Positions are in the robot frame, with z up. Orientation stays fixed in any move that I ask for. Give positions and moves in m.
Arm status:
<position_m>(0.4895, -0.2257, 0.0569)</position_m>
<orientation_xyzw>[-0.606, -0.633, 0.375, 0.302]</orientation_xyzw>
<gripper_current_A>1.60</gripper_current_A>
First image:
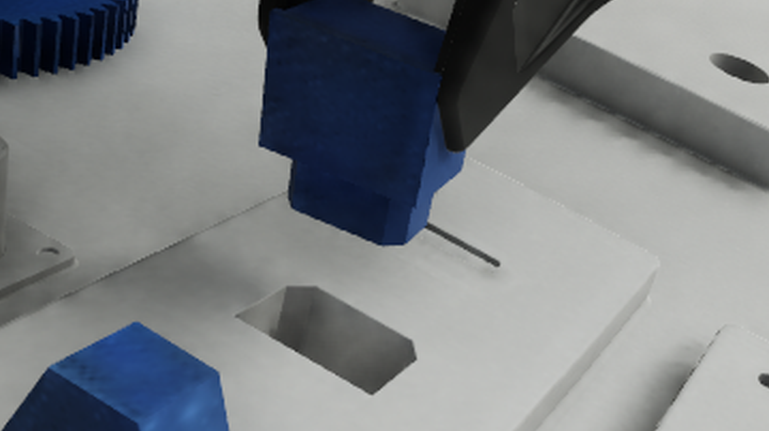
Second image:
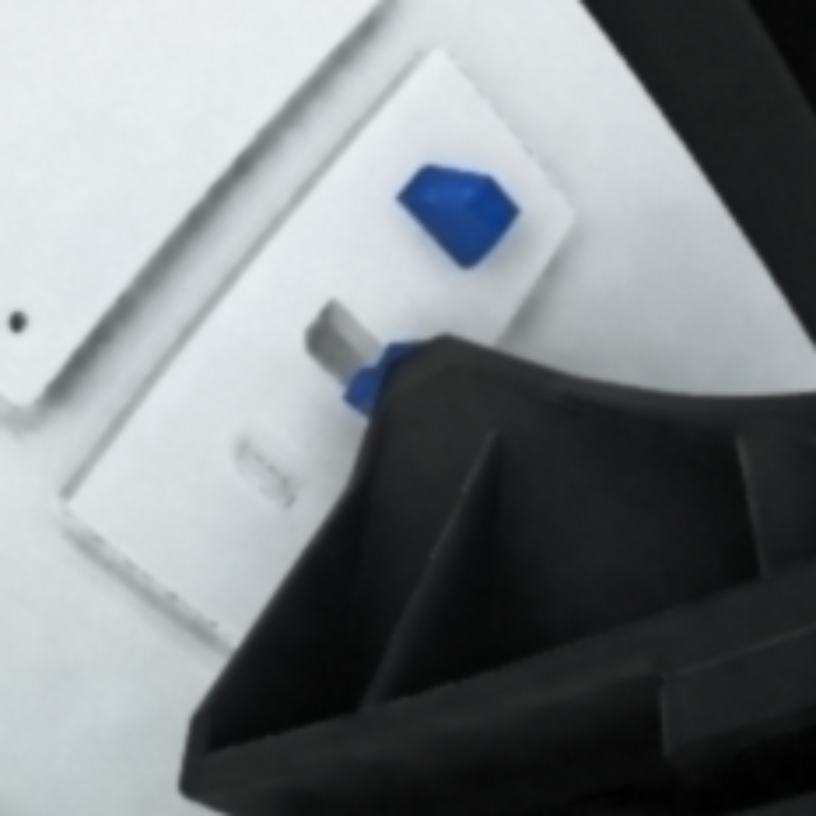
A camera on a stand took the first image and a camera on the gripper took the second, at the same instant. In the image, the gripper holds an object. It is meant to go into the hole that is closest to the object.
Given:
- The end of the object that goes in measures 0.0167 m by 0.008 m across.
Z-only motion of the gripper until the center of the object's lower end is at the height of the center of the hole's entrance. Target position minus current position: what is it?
(0.0000, 0.0000, -0.0116)
